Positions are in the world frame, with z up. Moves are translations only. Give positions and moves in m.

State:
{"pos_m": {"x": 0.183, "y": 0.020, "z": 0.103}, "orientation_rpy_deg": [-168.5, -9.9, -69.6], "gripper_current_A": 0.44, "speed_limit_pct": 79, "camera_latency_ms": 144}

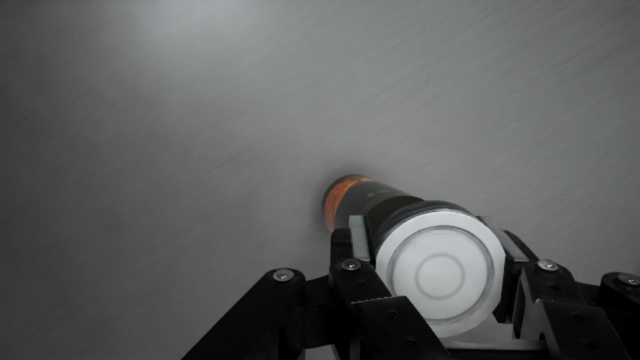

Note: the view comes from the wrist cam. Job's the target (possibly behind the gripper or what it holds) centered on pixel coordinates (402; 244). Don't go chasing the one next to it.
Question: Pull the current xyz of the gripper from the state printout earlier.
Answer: {"x": 0.183, "y": 0.020, "z": 0.103}
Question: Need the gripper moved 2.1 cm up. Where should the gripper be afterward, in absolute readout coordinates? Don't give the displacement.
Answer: {"x": 0.183, "y": 0.020, "z": 0.124}
